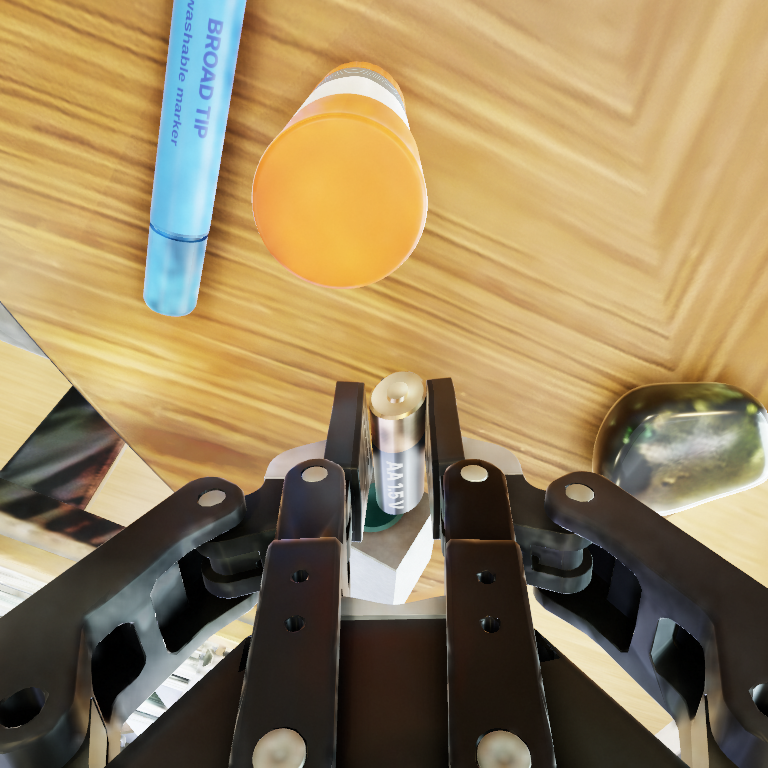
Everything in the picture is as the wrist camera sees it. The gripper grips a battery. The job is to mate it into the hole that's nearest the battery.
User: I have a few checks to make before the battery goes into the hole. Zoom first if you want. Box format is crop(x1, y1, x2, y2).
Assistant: crop(270, 310, 520, 560)
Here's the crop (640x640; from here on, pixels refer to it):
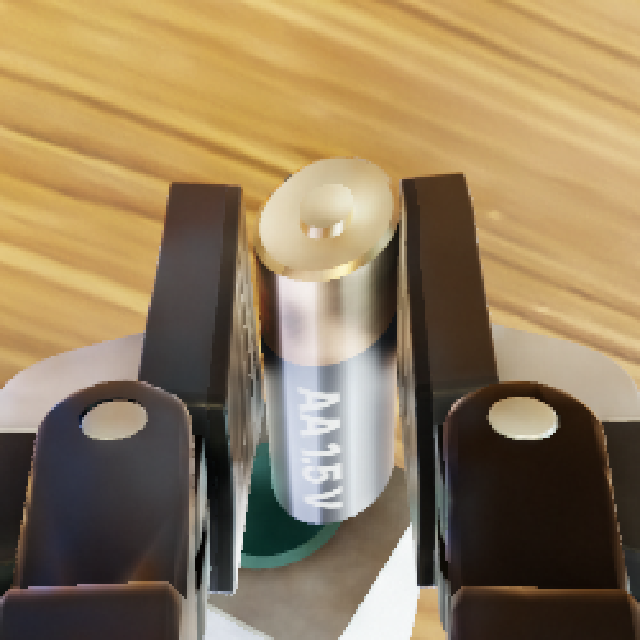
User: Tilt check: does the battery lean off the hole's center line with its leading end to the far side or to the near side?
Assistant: far side
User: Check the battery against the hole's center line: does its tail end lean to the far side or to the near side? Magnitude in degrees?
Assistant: 4.2° to the near side
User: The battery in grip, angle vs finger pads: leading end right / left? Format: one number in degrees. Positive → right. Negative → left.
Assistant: 0.1
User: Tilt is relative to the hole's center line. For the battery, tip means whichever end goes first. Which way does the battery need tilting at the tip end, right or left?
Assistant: Left
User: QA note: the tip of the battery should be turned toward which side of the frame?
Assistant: Left
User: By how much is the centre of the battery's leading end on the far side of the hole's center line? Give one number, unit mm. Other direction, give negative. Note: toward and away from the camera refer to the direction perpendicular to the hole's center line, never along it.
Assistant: -1.9
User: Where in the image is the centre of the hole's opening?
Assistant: x=274, y=503
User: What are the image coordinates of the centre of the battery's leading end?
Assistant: x=332, y=474
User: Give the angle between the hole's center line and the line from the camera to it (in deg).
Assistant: 33.0
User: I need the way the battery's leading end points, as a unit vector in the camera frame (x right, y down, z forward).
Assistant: [0.03, 0.64, 0.77]
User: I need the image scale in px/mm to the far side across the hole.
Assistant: 7.0
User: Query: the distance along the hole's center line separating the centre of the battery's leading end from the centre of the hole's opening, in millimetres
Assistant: 10.0
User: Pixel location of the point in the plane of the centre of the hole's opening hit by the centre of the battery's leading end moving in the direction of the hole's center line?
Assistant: x=328, y=521
